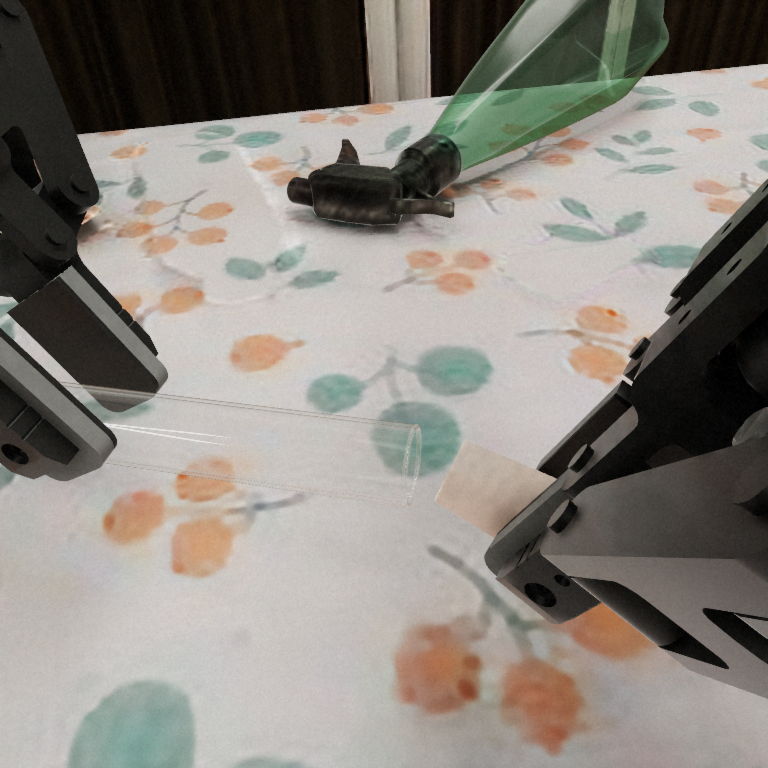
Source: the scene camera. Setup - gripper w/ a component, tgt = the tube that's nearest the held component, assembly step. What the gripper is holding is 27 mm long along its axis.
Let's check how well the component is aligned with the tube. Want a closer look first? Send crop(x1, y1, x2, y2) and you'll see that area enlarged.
crop(360, 350, 540, 530)
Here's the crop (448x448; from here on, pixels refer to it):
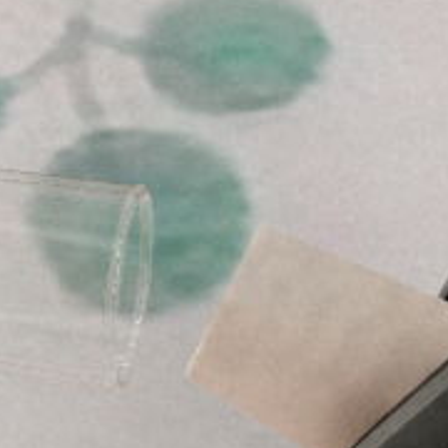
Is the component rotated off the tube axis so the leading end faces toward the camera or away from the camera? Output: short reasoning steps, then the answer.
If it were straight, the component would be seen about 85° from end-on
It's seen about 90° from end-on
Its tail end leans 90 - 85 = 5° away from the camera, so its leading end points toward the camera
So: Toward
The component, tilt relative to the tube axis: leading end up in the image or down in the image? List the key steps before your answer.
Leading end at [222, 298]
10 mm back along its center line: [320, 349]
If it were straight, that would be at [331, 313]
The difference has a component of 37.6 px down in the image
At about 11.04 px/mm, that's 37.6 / 11.04 = 3.4 mm
Its tail end leans asin(3.4 / 10) = 20° that way, so its leading end points up in the image
So: Up
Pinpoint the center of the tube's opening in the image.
[134, 289]
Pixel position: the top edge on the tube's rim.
[146, 197]
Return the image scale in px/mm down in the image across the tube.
10.7
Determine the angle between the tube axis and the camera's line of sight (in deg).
82 deg
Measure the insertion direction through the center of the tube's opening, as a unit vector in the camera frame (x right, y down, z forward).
[-0.97, -0.11, 0.21]
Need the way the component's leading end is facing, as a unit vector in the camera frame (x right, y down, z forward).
[-0.88, -0.45, 0.15]
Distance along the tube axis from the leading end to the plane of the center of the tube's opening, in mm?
8.3 mm
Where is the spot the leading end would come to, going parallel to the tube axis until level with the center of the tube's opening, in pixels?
[134, 286]
